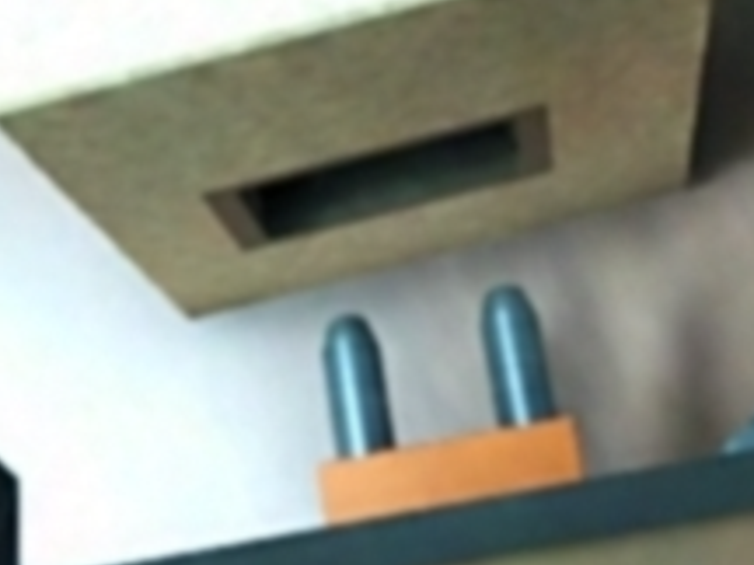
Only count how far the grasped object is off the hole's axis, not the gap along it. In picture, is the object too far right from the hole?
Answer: Yes
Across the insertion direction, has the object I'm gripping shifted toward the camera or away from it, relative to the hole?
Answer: It has shifted toward the camera.
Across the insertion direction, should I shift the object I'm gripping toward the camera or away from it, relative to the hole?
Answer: I should shift it away from the camera.
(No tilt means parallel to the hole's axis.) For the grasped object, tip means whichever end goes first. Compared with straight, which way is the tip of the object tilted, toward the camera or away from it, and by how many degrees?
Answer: Away from the camera, 4°
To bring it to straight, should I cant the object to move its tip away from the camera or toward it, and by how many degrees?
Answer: Tip toward the camera, 4°
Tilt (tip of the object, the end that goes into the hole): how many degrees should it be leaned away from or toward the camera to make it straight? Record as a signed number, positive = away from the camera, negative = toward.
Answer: -4°
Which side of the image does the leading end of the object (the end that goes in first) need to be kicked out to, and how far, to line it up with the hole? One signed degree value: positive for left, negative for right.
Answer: 4°
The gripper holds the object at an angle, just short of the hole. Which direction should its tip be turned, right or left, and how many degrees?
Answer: Left, 4 degrees
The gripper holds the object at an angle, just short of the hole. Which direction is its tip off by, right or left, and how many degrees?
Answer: Right, 4 degrees
